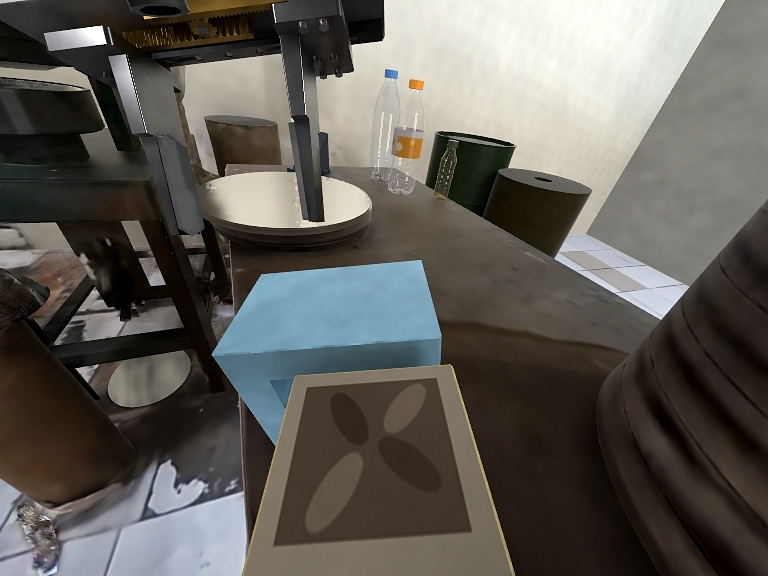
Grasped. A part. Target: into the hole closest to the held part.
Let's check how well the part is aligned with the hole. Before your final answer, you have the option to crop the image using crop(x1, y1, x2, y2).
crop(160, 126, 610, 576)
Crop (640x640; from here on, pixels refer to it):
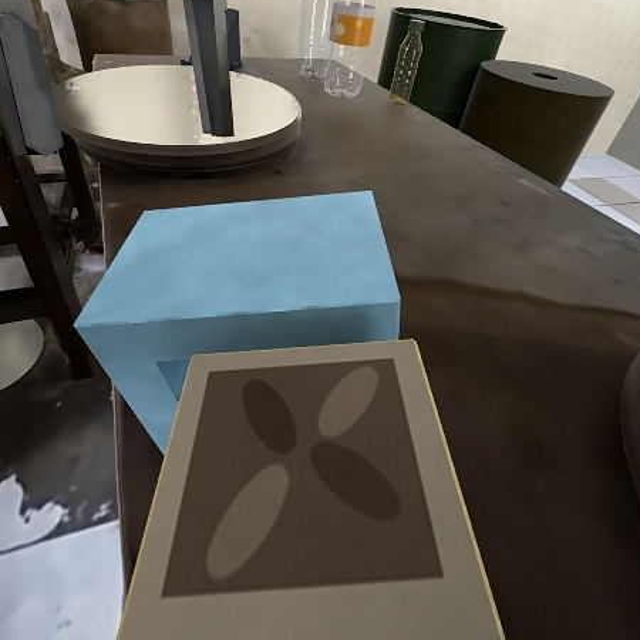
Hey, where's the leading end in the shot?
[306, 369]
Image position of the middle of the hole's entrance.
[256, 376]
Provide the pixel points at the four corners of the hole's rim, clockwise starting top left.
[155, 361], [346, 347], [349, 390], [177, 403]
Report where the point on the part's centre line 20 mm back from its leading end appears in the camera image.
[307, 446]
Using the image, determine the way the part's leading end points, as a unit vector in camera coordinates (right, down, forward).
[-0.04, -0.59, 0.81]
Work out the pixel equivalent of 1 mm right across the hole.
3.1
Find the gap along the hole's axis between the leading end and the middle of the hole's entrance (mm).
13
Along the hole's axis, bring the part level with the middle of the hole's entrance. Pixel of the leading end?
[306, 330]
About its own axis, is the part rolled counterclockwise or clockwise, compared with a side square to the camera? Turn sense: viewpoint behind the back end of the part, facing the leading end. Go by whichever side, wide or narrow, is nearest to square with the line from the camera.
Counterclockwise
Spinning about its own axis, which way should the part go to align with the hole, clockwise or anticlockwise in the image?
It should go anticlockwise.
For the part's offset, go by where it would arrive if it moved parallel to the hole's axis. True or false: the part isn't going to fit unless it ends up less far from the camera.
False
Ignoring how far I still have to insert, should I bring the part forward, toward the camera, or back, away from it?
I should bring it back.
